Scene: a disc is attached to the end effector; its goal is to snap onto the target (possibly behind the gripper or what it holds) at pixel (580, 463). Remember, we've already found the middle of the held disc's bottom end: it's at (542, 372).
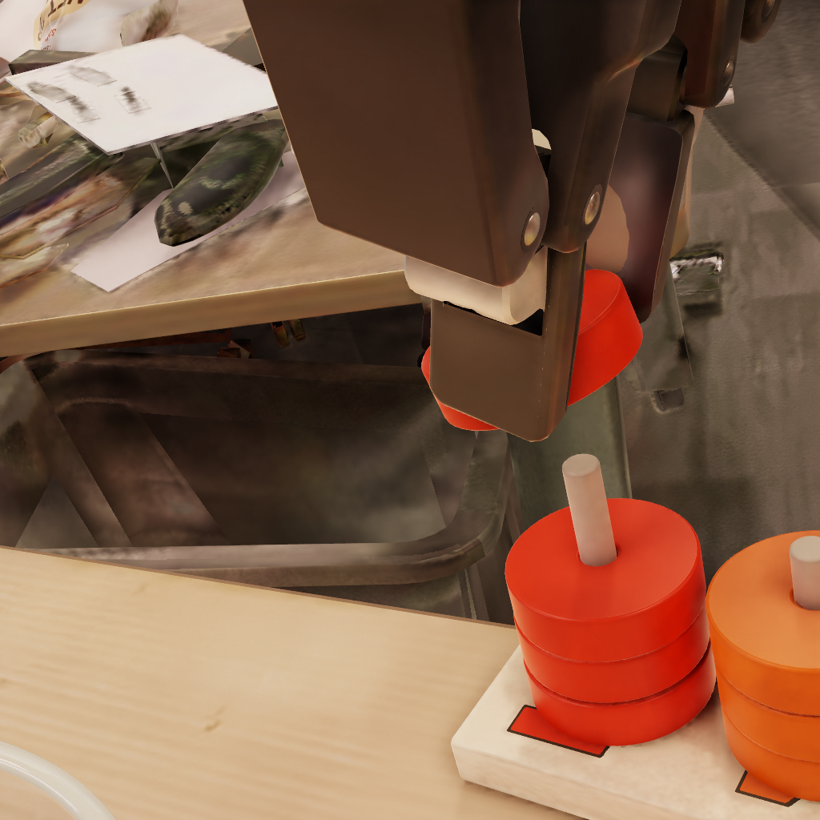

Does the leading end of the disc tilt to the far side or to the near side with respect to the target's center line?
Near side

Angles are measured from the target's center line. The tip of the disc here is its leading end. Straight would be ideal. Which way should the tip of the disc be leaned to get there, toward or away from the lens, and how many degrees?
Away from the lens, 7°

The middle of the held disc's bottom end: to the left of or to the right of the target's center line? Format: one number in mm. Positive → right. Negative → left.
-3.4

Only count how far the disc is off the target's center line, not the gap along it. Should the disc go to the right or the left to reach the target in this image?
The right

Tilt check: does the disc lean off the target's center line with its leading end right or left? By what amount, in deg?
Right, 12 degrees

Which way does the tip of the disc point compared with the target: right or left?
Right

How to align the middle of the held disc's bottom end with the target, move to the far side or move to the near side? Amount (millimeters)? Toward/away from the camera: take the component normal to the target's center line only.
Far side, 1.3 mm

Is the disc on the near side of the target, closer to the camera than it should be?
Yes
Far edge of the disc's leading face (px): (537, 335)
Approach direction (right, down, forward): [0.23, 0.84, 0.49]
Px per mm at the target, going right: 5.6

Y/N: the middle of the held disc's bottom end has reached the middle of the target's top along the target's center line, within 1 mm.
No
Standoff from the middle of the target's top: 20.6 mm
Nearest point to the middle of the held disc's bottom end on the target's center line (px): (560, 365)
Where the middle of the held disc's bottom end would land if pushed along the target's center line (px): (562, 470)
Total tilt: 14 degrees
